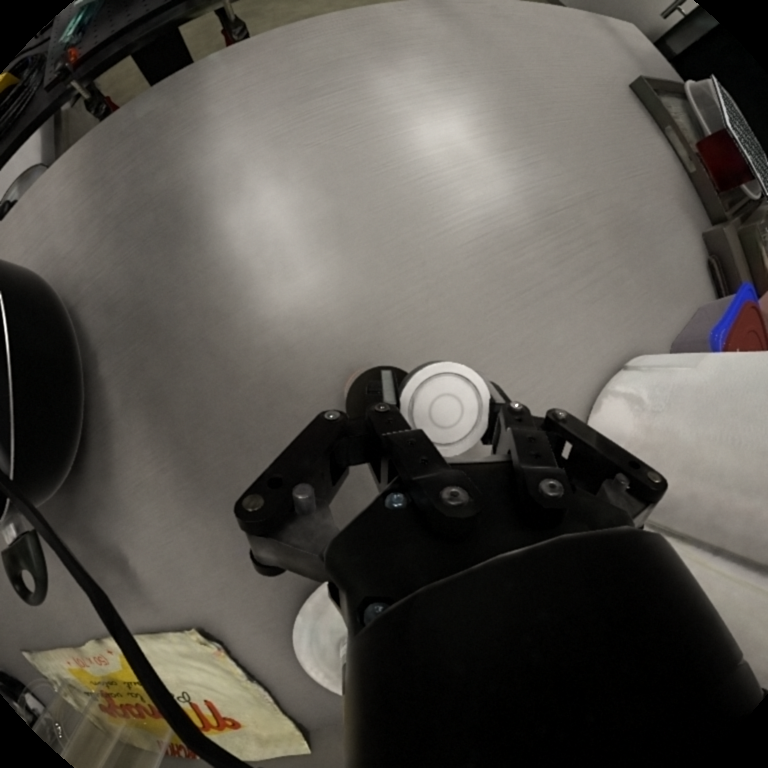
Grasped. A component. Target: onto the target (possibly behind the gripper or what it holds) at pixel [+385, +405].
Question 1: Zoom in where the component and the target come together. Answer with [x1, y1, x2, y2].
[320, 300, 550, 530]
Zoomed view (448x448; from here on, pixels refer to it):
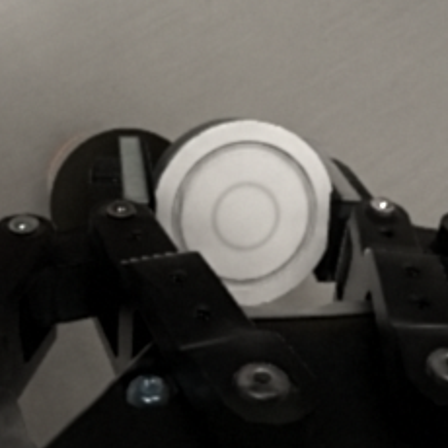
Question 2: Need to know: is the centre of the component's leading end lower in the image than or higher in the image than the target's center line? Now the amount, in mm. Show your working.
Leading end at (232, 205), target at (127, 205)
Gap along the axis ≈ 23.8 mm
Pushed straight on, it lands at (207, 195)
Its miss has a component of 8.3 px up in the image
Scale that way ≈ 3.8 px/mm
Offset = 8.3 / 3.8 = 2.2 mm
=> 2.2 mm higher
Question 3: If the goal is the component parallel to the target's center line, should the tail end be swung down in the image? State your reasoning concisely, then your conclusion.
Leading end at (232, 205)
10 mm back along its center line: (243, 214)
If it were straight, that would be at (245, 210)
The difference has a component of 3.7 px down in the image
At about 4.61 px/mm, that's 3.7 / 4.61 = 0.8 mm
Its tail end leans asin(0.8 / 10) = 5° that way, so its leading end points up in the image
=> No
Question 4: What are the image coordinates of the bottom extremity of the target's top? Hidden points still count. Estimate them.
(127, 281)
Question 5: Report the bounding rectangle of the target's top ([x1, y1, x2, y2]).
[50, 128, 202, 280]
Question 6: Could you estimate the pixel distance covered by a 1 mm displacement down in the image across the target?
3.8
